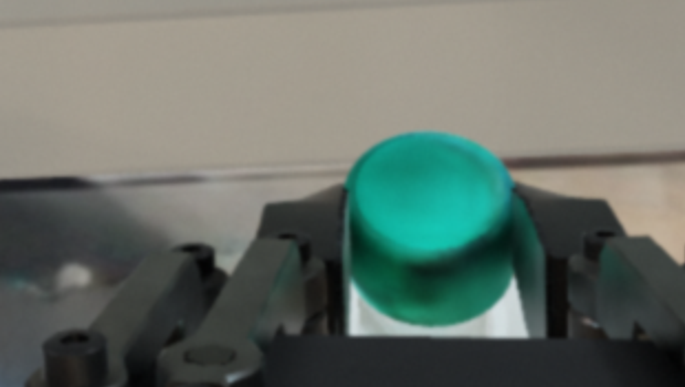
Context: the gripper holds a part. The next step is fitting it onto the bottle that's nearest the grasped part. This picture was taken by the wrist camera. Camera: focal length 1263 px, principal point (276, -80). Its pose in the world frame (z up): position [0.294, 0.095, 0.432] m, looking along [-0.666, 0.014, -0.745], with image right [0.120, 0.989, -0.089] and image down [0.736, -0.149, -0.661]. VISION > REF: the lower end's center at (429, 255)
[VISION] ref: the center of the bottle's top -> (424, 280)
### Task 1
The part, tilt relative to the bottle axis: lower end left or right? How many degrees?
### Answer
0 degrees

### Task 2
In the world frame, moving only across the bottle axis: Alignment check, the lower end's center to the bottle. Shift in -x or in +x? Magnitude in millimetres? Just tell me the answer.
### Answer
+x, 0.1 mm

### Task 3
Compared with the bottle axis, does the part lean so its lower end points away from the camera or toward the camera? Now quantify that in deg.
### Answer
Toward, 12 degrees

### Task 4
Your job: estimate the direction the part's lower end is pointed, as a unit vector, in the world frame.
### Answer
[0.20, -0.05, -0.98]

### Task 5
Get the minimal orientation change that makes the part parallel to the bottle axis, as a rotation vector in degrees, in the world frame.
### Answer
[3, 12, 0]

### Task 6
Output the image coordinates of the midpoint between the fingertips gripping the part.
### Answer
(425, 197)

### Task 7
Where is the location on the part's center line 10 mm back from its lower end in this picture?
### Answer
(429, 219)

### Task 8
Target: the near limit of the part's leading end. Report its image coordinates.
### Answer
(429, 328)

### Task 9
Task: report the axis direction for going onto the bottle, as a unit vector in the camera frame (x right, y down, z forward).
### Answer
[0.09, 0.66, 0.75]

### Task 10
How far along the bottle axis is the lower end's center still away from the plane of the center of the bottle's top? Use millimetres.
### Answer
9.3 mm

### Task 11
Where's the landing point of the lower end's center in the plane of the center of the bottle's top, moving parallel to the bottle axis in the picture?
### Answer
(429, 278)

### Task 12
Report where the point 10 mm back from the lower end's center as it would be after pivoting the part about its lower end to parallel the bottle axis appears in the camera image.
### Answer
(429, 229)

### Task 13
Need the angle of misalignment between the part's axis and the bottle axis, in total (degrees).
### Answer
12 degrees

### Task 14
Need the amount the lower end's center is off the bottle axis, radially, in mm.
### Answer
0.9 mm
